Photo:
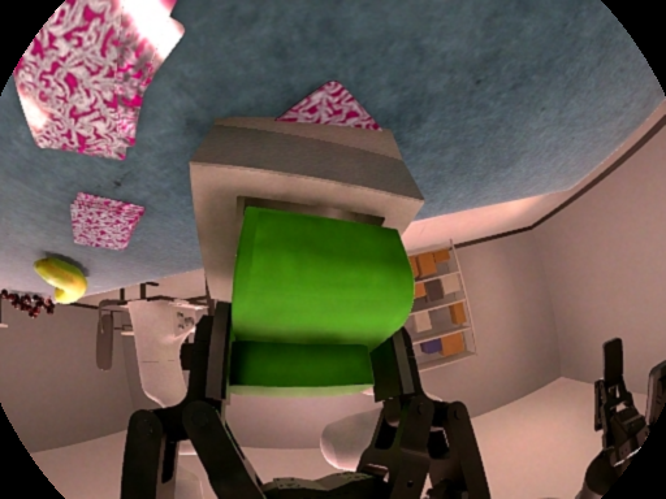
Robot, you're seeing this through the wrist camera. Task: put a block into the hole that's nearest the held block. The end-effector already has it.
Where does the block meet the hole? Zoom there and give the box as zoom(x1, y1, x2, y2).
zoom(160, 90, 510, 440)
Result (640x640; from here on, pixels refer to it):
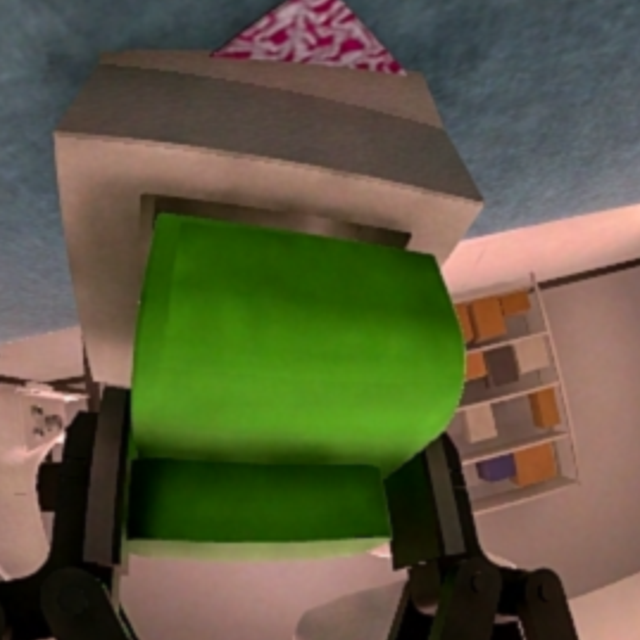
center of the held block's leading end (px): x=273, y=323
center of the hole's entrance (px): x=256, y=302
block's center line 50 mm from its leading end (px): x=287, y=522
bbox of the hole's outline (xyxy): [140, 192, 414, 369]
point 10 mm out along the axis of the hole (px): x=257, y=332
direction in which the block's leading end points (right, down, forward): [-0.10, -0.75, 0.65]
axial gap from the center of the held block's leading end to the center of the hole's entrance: 10.1 mm
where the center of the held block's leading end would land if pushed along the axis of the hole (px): x=271, y=292

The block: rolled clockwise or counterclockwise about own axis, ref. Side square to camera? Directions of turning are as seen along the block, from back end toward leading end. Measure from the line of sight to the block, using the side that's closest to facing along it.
clockwise

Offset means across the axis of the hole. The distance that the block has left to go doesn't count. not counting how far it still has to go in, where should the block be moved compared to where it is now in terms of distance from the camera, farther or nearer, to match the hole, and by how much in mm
farther, 4.0 mm

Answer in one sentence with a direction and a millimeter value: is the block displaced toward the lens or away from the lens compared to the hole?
It is displaced 4.0 mm toward the lens.

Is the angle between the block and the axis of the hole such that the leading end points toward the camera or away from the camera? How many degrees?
away, 2°

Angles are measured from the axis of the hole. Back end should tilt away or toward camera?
away

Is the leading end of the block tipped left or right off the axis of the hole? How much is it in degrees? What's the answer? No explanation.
0°

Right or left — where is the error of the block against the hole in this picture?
Right
